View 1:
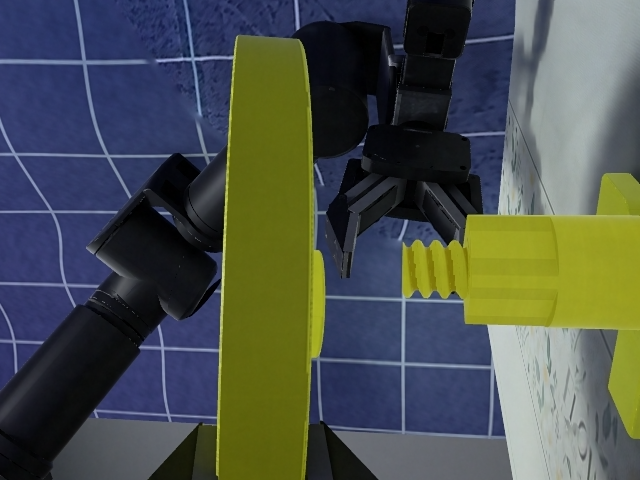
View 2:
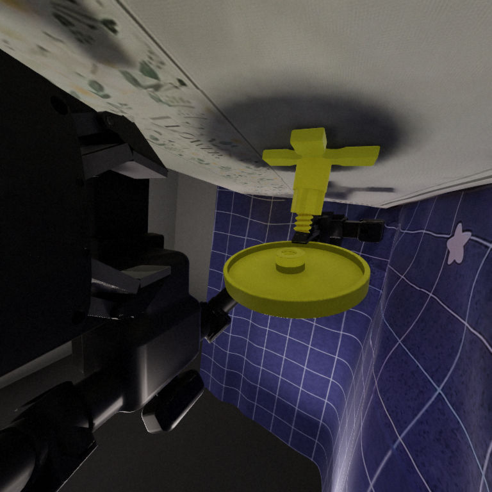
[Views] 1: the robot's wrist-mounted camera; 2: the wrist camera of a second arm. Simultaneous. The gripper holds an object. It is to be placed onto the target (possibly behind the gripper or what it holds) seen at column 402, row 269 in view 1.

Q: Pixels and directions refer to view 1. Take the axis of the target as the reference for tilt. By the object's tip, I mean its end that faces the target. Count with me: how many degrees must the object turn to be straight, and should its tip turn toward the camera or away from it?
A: 15.0 degrees, toward the camera.

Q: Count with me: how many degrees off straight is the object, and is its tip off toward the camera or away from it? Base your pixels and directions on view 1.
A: 15.0 degrees, away from the camera.

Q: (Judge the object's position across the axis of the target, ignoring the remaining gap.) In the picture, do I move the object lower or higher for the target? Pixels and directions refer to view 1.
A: Move it higher in the picture.

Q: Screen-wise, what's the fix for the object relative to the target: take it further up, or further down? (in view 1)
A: Take it further up on the screen.

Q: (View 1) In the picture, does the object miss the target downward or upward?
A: It misses downward in the picture.
